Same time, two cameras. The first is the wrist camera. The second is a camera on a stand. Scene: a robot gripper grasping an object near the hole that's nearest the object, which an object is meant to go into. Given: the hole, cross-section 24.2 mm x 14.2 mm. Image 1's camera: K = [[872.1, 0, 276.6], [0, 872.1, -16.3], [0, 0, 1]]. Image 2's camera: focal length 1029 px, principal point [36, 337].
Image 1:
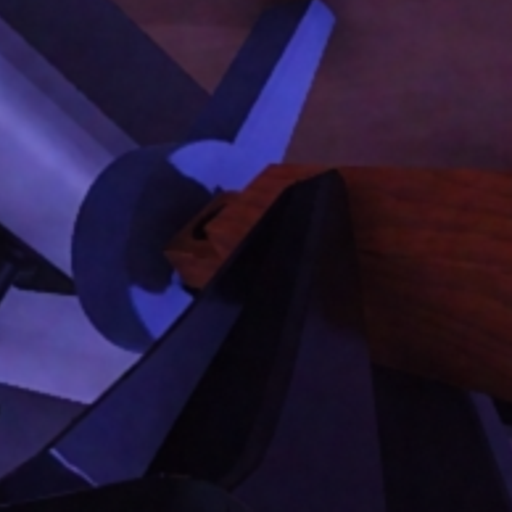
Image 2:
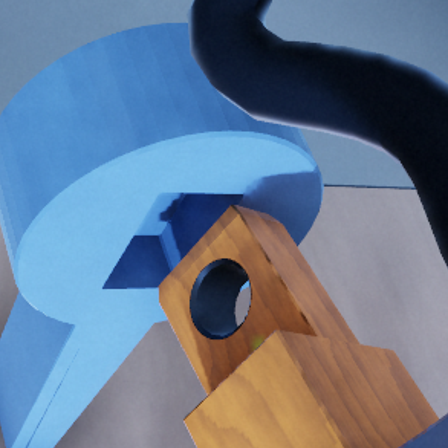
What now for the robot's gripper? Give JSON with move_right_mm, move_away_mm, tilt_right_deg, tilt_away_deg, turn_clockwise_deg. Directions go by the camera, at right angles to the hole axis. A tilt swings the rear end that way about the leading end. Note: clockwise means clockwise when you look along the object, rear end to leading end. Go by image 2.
{"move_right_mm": -5.6, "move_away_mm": -3.1, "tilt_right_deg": -8, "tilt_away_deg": 4, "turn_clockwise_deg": -18}

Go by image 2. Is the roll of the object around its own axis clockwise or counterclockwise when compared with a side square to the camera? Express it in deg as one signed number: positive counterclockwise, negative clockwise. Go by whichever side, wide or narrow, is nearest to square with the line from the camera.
30
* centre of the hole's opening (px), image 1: [215, 247]
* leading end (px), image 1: [200, 235]
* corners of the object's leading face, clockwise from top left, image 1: [159, 248], [219, 191], [239, 223], [180, 282]
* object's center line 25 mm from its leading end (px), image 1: [266, 245]
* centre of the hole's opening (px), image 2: [170, 243]
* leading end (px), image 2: [211, 250]
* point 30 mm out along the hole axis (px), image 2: [231, 416]
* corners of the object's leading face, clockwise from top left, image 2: [230, 200], [271, 212], [194, 295], [153, 287]
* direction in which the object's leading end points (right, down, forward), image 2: [-0.32, -0.77, 0.56]
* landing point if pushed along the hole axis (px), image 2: [207, 240]
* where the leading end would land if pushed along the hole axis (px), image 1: [195, 235]

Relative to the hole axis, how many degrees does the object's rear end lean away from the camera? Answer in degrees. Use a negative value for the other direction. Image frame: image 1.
-7
